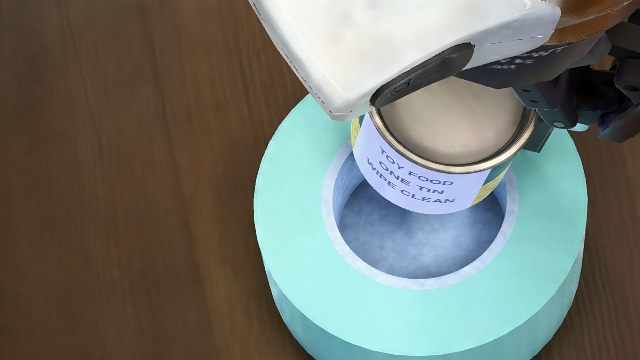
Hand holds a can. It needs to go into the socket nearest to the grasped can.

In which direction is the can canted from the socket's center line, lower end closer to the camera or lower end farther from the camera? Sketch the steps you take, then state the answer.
Lower end at (431, 136)
50 mm back along its center line: (451, 92)
If it were straight, that would be at (428, 74)
The difference has a component of 17.3 px closer to the camera
At about 2.41 px/mm, that's 17.3 / 2.41 = 7.2 mm
Its tail end leans asin(7.2 / 50) = 8° that way, so its lower end points farther from the camera
=> farther
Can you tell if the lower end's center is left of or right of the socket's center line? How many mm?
right, 6.4 mm
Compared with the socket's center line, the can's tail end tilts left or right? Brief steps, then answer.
Lower end at (431, 136)
50 mm back along its center line: (451, 92)
If it were straight, that would be at (428, 74)
The difference has a component of 22.5 px right
At about 2.74 px/mm, that's 22.5 / 2.74 = 8.2 mm
Its tail end leans asin(8.2 / 50) = 9° that way, so its lower end points left
=> right
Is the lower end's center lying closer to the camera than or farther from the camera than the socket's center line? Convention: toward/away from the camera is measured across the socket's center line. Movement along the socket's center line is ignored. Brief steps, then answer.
Lower end at (431, 136), socket at (419, 198)
Gap along the axis ≈ 7.9 mm
Pushed straight in, it lands at (432, 145)
Its miss has a component of 51.8 px farther from the camera
Scale that way ≈ 2.3 px/mm
Offset = 51.8 / 2.3 = 22.5 mm
=> farther
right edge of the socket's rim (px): (506, 192)
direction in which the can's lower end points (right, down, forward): [-0.09, 0.30, 0.95]
